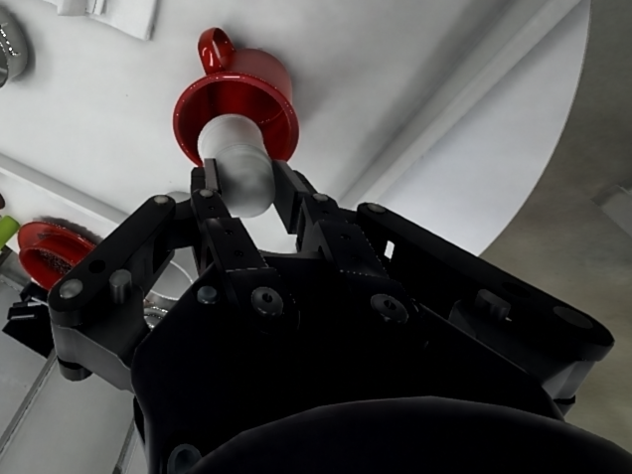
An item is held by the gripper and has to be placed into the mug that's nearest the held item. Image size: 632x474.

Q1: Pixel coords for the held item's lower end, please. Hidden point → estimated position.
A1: [229, 144]
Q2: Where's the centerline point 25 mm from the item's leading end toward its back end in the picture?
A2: [235, 158]
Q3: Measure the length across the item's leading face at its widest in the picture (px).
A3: 65
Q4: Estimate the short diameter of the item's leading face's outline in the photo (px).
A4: 59
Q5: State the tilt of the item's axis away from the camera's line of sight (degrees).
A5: 23
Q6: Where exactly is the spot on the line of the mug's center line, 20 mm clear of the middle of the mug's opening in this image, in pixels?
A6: [225, 148]
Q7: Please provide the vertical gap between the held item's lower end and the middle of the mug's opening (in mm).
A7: 9.8
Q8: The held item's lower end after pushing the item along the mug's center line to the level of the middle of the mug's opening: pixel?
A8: [232, 137]
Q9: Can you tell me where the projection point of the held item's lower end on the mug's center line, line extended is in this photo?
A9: [228, 140]
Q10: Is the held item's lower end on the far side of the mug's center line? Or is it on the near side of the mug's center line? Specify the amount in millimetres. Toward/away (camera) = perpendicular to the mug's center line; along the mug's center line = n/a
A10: 3.0 mm to the far side
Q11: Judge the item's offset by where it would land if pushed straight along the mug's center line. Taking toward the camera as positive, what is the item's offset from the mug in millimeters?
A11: -3.0 mm
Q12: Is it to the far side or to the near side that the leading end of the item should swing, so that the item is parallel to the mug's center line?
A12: near side
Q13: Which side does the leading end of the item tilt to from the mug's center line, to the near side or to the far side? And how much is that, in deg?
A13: 18° to the far side
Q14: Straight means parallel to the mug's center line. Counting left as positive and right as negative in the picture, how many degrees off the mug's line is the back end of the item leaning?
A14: -14°
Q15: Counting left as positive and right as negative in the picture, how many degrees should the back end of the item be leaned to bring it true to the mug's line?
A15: 14°
